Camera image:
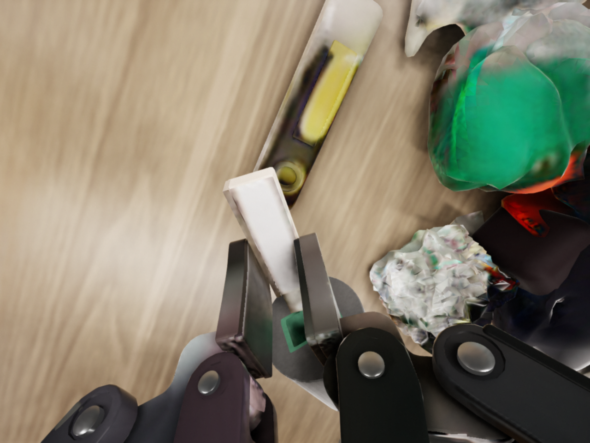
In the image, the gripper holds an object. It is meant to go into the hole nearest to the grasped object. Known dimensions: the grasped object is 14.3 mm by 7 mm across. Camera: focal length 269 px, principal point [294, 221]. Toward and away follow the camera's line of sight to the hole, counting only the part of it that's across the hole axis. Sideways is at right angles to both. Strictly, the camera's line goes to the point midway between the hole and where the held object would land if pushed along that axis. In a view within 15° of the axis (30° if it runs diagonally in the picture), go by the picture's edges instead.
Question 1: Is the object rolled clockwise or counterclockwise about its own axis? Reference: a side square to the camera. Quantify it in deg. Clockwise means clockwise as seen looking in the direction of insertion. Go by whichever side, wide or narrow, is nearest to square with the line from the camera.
13.4° clockwise
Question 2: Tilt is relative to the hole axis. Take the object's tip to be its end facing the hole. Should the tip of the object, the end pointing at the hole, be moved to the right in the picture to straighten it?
Yes
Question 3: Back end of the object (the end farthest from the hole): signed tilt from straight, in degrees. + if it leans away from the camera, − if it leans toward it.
4.7°
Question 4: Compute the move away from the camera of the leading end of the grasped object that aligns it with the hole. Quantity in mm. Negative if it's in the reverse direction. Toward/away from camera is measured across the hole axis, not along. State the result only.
-6.3
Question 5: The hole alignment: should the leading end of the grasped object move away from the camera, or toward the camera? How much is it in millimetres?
6.3 mm toward
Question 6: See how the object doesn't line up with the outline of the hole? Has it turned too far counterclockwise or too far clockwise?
clockwise
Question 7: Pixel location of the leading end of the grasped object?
[304, 305]
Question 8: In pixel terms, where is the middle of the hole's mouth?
[311, 321]
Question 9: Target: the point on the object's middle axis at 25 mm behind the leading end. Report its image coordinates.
[285, 261]
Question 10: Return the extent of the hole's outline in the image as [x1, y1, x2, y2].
[284, 297, 339, 347]
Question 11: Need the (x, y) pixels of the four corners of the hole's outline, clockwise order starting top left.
[284, 320], [326, 297], [339, 322], [294, 347]
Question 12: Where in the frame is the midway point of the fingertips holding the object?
[282, 252]
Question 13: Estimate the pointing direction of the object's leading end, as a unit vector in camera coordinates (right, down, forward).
[0.28, 0.78, 0.57]
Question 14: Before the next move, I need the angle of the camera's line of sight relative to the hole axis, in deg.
29.9
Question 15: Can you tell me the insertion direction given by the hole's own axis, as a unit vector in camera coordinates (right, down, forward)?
[0.37, 0.65, 0.66]
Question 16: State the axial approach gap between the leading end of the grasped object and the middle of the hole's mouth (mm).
1.2
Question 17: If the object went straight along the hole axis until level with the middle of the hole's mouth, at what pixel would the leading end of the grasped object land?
[305, 306]
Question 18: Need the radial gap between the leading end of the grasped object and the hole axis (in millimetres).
6.6
